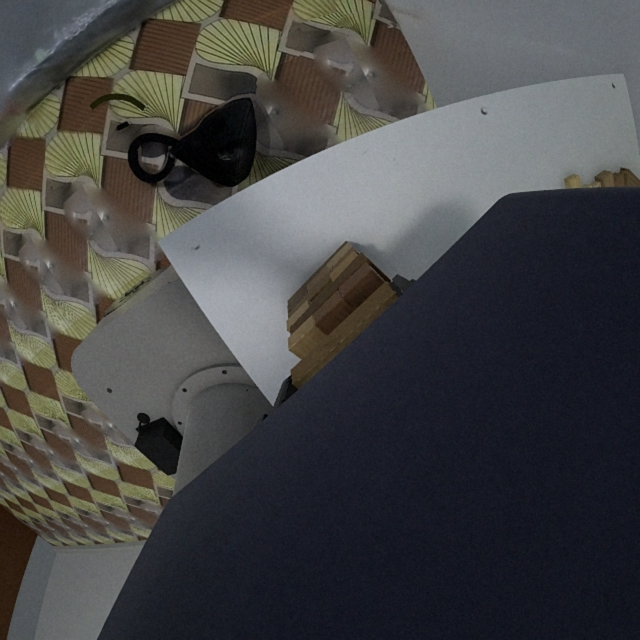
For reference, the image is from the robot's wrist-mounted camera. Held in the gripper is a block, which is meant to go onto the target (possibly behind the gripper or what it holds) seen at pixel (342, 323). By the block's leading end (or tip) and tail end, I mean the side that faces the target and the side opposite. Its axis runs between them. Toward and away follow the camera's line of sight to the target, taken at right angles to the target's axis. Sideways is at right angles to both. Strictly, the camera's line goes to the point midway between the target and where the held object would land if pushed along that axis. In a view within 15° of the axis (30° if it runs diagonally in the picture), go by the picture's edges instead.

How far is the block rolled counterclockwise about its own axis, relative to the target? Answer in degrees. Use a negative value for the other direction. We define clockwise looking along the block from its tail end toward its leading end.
-1
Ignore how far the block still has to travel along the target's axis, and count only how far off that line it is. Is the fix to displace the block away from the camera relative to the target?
Yes
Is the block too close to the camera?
Yes.
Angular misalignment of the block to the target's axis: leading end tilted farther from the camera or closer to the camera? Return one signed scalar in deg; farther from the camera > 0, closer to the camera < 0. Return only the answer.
-1
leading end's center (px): (350, 339)
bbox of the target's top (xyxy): [314, 297, 370, 347]
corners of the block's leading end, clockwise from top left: (289, 370), (385, 280), (412, 308), (319, 390)
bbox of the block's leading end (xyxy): [289, 280, 412, 390]
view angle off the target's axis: 30°
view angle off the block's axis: 34°
